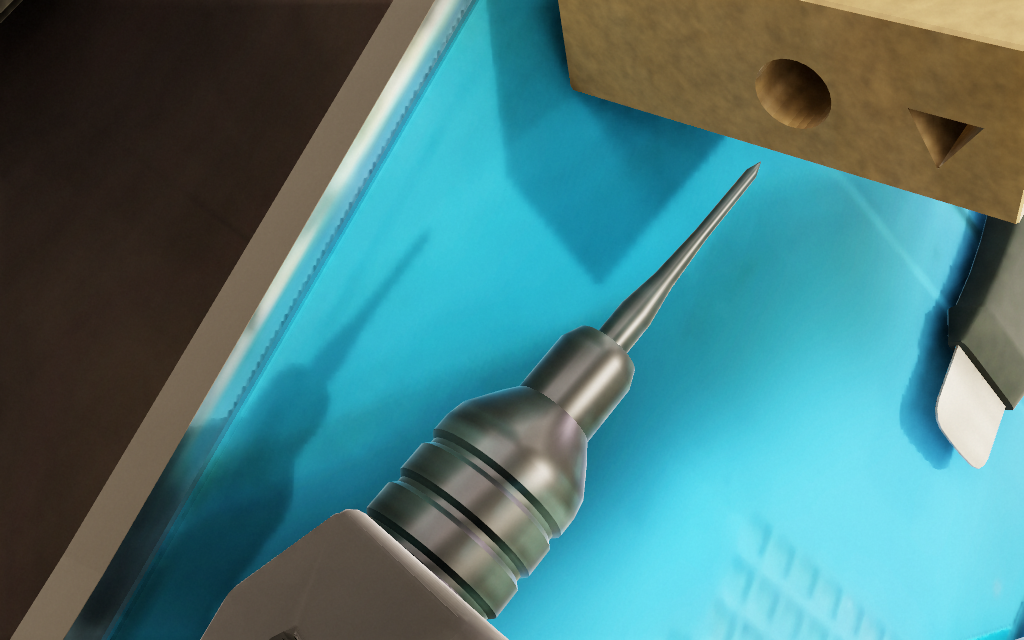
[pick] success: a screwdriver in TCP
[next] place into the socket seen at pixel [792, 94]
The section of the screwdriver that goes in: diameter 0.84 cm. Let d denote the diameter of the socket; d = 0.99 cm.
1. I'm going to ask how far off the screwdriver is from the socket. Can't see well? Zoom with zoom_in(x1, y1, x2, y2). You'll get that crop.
zoom_in(554, 0, 1024, 470)
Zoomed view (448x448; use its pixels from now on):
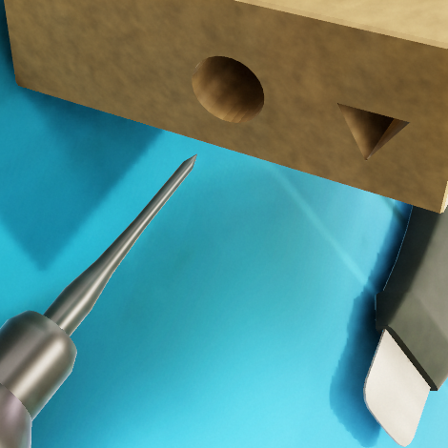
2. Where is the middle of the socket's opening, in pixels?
(227, 90)
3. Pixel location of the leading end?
(197, 154)
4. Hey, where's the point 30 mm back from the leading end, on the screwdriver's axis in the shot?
(33, 353)
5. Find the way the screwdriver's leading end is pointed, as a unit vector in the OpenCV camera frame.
[0.62, -0.72, 0.31]
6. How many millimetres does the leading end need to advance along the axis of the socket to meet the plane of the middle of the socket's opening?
19.8 mm
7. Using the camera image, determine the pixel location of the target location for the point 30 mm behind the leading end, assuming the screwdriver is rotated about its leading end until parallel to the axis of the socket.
(50, 337)
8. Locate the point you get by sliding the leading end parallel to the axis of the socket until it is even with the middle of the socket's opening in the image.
(276, 54)
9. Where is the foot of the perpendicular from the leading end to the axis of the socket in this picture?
(149, 185)
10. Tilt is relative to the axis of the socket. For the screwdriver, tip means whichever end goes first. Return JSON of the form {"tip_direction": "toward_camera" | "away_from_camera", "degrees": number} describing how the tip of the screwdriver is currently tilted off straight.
{"tip_direction": "toward_camera", "degrees": 10}
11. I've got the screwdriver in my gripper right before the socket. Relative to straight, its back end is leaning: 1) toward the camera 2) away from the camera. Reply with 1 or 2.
2
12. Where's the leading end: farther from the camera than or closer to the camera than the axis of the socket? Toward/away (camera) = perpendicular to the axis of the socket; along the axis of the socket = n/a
Closer
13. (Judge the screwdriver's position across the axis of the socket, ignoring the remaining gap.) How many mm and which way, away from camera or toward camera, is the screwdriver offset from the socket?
9.2 mm toward the camera.
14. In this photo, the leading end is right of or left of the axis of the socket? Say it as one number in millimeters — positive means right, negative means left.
2.0
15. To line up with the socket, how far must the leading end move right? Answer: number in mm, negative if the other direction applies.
-2.0
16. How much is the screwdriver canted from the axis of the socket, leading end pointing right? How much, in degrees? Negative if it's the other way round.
1
